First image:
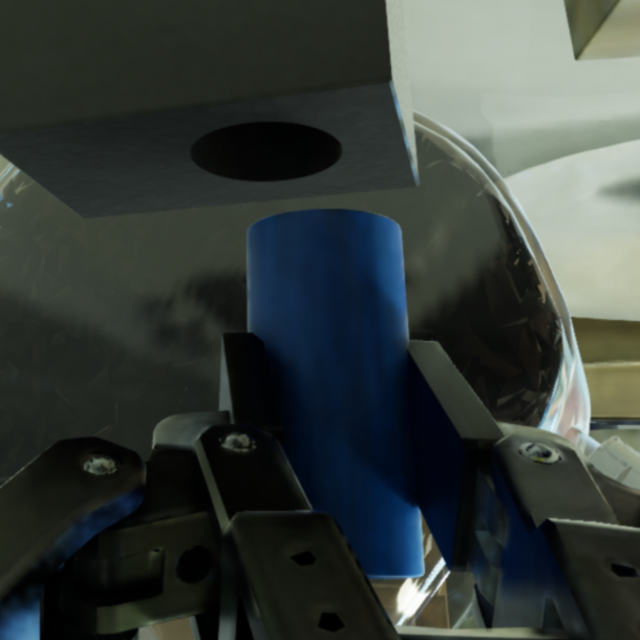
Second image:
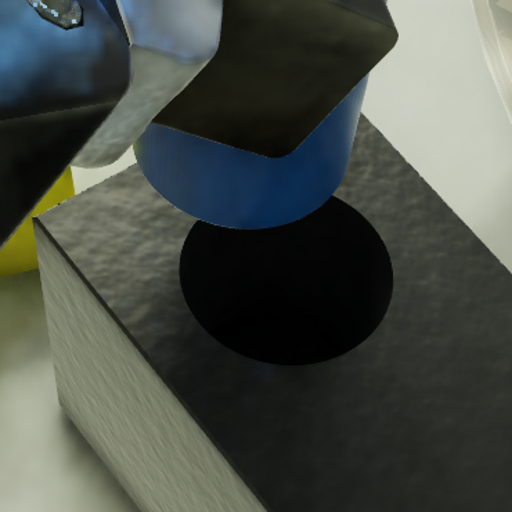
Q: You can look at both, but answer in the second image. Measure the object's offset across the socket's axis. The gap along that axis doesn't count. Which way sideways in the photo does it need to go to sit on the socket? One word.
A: right

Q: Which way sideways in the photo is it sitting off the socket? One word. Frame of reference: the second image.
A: left

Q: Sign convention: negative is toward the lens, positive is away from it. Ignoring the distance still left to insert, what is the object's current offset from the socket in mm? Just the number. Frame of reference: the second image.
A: 8

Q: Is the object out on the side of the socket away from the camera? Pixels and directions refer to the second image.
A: Yes

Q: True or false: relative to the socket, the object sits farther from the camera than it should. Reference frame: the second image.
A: True

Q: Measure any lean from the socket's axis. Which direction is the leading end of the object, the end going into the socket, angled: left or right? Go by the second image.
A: left

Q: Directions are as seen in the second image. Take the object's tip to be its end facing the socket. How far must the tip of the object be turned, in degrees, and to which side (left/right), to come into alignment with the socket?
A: 2 degrees, right

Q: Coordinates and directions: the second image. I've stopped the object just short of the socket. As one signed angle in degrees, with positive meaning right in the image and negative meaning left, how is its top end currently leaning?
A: 2°
